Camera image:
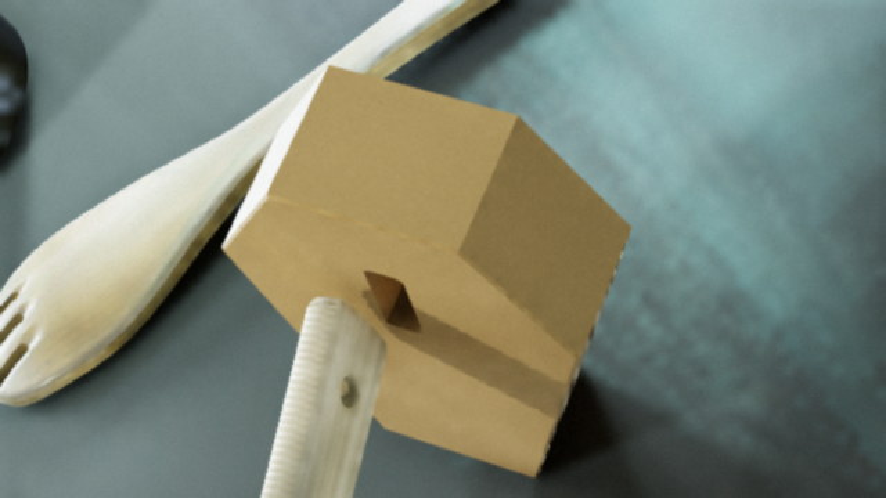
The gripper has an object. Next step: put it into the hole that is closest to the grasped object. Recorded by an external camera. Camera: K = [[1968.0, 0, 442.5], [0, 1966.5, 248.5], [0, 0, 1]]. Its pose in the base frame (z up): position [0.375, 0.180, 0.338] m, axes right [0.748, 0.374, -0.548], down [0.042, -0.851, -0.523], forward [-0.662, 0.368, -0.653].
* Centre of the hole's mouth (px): (394, 303)
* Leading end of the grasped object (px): (352, 315)
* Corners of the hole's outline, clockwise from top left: (362, 268), (402, 280), (424, 335), (386, 323)
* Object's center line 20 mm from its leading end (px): (327, 407)
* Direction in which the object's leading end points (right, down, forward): [0.23, -0.90, 0.38]
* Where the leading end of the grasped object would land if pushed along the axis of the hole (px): (359, 299)
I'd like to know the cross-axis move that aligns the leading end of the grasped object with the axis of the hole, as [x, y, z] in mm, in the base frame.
[9.2, 0.0, -0.4]
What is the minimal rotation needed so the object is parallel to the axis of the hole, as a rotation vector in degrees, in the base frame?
[-5, 0, -7]
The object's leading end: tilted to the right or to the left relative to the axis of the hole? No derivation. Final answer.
Left
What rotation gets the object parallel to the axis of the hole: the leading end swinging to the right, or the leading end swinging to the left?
Right
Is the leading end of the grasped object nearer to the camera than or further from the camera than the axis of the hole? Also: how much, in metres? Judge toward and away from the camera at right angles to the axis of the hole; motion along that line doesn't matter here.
Further, 0.0064 m
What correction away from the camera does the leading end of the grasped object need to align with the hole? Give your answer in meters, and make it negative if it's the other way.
-0.0064
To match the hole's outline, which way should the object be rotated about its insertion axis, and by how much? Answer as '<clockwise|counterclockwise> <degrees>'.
clockwise 13
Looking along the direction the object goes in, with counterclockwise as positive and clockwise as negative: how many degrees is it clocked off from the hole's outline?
13°
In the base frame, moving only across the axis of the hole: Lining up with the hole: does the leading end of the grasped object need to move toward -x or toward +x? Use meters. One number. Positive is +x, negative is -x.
0.0092
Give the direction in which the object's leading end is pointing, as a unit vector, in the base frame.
[-0.12, 0.99, 0.09]
